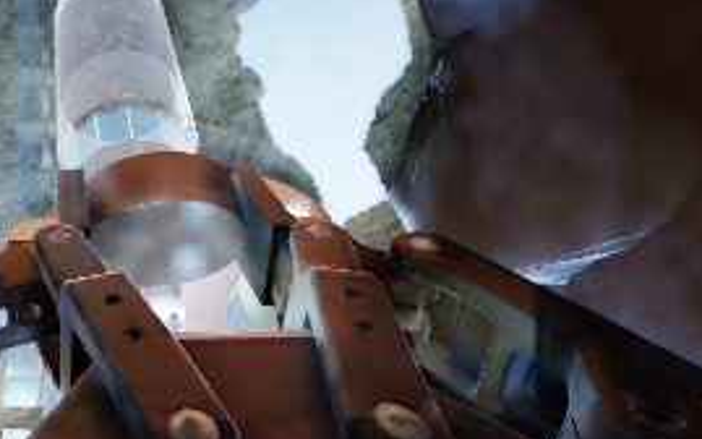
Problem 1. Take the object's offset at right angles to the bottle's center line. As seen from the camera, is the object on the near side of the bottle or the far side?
near

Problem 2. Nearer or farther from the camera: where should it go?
farther

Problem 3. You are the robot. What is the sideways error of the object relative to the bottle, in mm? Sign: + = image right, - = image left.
+6 mm

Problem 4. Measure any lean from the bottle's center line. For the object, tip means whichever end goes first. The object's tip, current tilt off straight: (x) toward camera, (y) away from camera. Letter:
x

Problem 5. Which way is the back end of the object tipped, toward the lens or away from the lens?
Away from the lens

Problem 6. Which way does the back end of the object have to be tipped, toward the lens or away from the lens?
Toward the lens
